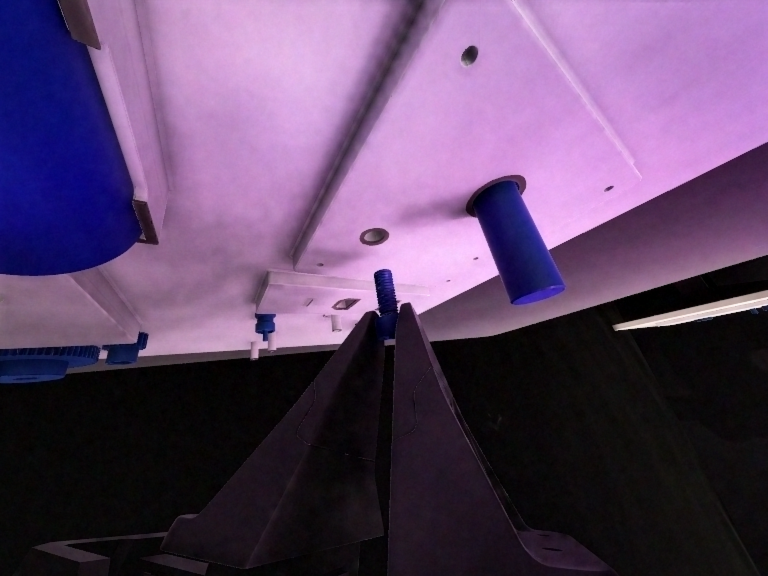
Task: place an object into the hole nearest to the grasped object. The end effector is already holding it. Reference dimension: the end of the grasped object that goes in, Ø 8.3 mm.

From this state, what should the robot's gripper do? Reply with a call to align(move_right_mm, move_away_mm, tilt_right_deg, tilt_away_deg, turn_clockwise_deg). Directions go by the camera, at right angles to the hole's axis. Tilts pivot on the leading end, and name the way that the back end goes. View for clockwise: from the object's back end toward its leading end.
align(-0.6, -9.4, 1, -1, 0)
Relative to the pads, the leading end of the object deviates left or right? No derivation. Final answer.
left
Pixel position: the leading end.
(382, 273)
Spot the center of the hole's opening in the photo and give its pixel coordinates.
(374, 237)
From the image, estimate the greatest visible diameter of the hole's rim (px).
21
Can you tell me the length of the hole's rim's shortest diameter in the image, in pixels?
12
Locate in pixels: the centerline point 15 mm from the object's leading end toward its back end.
(388, 305)
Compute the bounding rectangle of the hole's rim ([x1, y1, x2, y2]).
[364, 230, 384, 243]
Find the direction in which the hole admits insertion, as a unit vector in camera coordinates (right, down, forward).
[-0.17, -0.92, 0.37]
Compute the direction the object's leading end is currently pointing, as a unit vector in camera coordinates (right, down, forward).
[-0.16, -0.93, 0.34]
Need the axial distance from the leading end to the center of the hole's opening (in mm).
13
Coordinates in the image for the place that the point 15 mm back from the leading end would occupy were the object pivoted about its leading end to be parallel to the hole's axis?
(388, 305)
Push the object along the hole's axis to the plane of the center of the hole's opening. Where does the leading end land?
(378, 248)
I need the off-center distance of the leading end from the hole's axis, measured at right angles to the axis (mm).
9
